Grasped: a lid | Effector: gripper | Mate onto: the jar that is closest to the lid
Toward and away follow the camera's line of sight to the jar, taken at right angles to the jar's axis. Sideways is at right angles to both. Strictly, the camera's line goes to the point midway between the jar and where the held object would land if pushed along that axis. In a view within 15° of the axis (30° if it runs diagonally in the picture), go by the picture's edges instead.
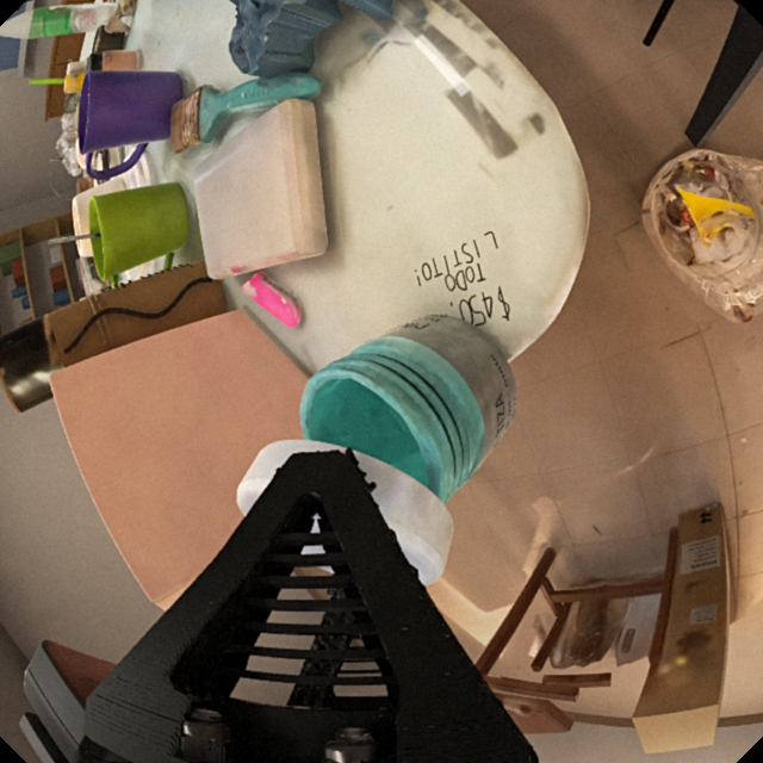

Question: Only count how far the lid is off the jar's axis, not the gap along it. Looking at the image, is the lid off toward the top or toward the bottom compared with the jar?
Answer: It's off toward the bottom of the image.
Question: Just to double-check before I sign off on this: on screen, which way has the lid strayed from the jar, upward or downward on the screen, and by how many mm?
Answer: Downward, 11.7 mm
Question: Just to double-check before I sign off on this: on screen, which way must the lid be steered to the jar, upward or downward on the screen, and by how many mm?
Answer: Upward, 11.7 mm
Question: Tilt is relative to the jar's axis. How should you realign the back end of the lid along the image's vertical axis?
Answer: Tilt it up
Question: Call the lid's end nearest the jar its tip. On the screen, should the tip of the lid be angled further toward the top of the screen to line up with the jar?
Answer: No
